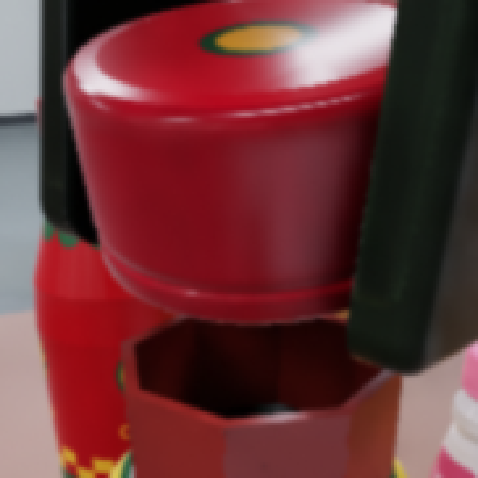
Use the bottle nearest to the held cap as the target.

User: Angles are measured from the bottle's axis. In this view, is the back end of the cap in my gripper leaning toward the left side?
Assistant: Yes

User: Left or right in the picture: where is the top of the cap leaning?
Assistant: Left

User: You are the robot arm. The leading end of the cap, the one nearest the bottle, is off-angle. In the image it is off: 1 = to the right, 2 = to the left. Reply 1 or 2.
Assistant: 1

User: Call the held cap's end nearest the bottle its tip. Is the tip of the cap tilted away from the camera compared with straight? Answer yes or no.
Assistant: yes

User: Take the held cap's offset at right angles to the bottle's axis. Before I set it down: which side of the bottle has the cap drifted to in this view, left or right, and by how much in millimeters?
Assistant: Right, 1.7 millimeters

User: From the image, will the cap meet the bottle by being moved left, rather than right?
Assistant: Yes

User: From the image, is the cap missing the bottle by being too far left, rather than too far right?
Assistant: No

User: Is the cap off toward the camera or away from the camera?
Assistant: away from the camera

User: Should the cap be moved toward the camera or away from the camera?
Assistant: toward the camera
